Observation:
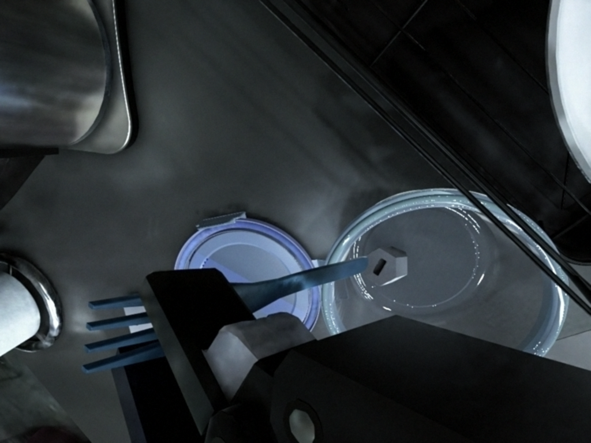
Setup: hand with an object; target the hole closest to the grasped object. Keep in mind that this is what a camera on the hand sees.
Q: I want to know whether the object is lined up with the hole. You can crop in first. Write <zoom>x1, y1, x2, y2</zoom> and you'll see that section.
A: <zoom>310, 210, 410, 310</zoom>
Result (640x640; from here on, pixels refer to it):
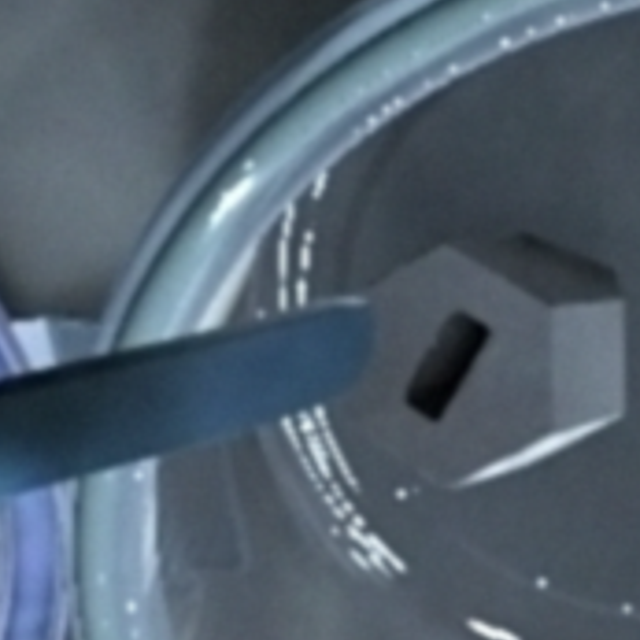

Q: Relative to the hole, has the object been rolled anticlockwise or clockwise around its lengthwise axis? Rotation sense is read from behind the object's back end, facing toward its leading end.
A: anticlockwise

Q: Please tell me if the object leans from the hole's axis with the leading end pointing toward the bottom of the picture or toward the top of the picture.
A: up

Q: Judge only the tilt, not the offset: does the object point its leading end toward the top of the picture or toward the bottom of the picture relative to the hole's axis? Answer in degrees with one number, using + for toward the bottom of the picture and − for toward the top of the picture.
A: -3

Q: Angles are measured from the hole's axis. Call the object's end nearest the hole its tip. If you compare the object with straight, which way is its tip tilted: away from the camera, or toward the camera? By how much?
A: Toward the camera, 2 degrees

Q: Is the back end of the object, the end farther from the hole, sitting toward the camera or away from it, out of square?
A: Away from it

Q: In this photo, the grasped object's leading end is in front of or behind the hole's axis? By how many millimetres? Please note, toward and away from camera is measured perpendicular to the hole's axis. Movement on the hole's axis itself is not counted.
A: behind, 0.5 mm

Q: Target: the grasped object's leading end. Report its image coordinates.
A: (363, 339)

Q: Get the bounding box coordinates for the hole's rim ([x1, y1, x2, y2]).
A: [405, 311, 489, 420]

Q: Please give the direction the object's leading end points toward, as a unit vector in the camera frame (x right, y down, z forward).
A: [0.56, 0.01, 0.83]

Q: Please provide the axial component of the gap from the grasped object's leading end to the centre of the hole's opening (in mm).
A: 24.0 mm

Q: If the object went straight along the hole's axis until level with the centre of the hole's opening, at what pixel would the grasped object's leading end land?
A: (434, 331)
